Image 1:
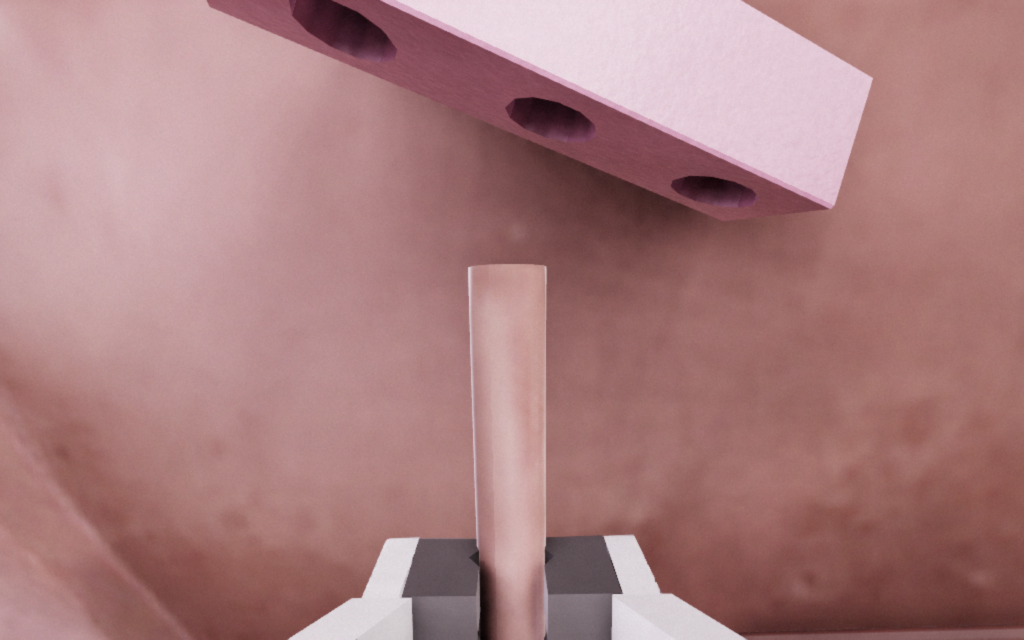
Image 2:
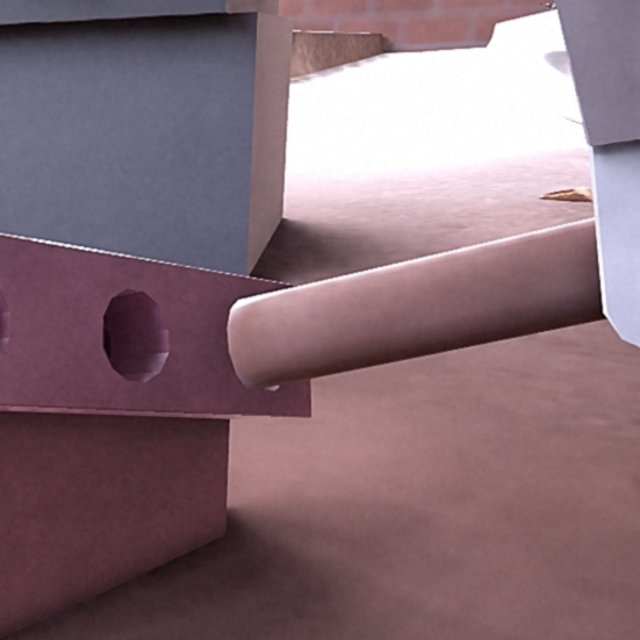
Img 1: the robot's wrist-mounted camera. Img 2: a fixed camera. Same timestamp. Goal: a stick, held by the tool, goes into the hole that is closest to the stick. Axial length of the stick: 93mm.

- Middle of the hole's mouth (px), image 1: (550, 121)
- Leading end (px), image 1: (507, 267)
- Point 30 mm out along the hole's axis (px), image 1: (491, 320)
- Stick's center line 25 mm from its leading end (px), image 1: (509, 432)
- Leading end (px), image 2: (247, 344)
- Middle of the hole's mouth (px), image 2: (136, 335)
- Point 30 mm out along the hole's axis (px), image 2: (292, 313)
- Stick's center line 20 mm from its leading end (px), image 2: (404, 321)
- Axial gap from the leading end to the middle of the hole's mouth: 21.7 mm
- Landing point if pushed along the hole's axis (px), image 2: (141, 356)
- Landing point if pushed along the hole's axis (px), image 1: (548, 129)

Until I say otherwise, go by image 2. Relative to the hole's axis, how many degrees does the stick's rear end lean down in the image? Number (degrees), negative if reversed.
-2

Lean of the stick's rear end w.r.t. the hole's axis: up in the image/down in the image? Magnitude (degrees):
2 degrees up

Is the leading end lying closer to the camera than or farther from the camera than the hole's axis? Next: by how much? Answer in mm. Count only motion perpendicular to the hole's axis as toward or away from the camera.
0.4 mm farther

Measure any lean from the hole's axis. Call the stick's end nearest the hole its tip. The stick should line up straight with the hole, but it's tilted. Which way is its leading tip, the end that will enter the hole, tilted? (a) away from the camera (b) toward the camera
b

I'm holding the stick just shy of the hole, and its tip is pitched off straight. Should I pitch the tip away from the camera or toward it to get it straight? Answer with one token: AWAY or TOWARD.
AWAY
